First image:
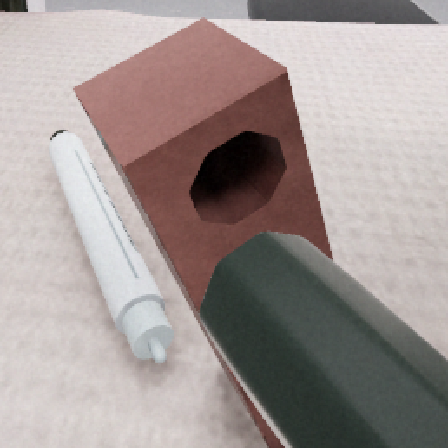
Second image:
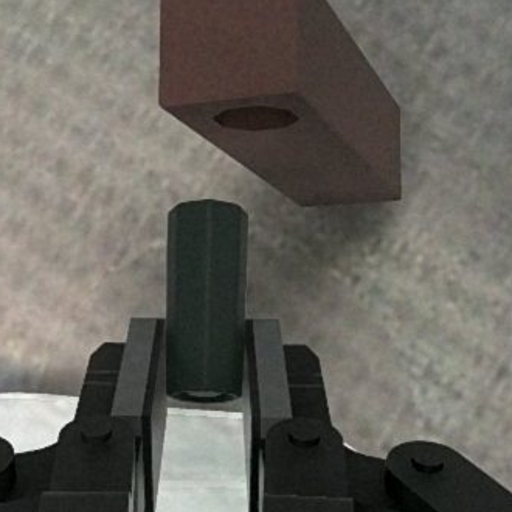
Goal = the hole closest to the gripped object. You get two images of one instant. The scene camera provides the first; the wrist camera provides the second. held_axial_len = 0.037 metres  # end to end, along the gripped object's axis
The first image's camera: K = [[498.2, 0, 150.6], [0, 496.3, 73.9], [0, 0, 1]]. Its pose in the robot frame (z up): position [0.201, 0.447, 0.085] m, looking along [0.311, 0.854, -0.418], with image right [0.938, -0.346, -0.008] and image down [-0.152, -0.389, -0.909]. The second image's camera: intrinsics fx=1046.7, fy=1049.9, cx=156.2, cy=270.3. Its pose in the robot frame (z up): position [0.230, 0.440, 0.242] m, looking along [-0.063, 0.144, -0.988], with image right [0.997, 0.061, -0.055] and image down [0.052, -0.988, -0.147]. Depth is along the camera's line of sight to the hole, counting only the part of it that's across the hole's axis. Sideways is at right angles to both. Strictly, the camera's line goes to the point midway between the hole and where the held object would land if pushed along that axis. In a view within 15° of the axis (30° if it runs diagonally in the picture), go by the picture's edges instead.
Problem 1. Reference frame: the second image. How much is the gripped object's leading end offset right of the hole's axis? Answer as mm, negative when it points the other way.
-9
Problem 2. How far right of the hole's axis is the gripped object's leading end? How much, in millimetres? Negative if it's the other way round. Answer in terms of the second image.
-9
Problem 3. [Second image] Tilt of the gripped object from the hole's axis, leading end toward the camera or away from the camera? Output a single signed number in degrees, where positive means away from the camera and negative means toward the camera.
9
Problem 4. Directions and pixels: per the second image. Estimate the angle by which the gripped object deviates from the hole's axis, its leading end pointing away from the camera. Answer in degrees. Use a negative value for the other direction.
9
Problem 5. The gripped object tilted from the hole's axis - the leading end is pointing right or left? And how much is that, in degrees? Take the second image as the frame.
0°
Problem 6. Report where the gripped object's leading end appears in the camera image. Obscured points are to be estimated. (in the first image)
[259, 291]
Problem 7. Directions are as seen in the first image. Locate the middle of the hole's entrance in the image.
[239, 179]
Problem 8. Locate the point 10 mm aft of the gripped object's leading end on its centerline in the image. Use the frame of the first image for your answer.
[318, 355]
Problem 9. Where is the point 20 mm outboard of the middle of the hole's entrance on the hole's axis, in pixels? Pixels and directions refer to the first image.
[328, 272]
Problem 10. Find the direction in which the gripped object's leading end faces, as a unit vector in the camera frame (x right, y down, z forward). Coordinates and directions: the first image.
[-0.37, -0.23, 0.90]
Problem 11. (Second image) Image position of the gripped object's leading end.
[208, 213]
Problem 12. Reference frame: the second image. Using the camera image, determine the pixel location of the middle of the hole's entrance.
[255, 118]
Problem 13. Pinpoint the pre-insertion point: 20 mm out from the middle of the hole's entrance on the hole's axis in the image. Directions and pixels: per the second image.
[255, 217]
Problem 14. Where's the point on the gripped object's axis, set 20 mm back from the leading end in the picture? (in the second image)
[206, 311]
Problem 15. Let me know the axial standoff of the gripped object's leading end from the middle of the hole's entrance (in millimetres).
19
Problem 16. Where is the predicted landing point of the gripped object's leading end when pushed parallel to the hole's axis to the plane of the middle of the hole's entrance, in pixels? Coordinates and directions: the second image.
[209, 118]
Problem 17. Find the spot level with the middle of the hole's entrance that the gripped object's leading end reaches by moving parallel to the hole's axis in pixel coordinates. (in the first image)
[185, 193]
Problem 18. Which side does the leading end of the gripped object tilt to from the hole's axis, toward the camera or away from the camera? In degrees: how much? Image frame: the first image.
8° away
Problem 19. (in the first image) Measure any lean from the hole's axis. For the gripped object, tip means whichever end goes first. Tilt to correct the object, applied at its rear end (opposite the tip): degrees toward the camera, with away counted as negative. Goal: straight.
-8°
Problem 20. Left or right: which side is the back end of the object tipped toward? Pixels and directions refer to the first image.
Right
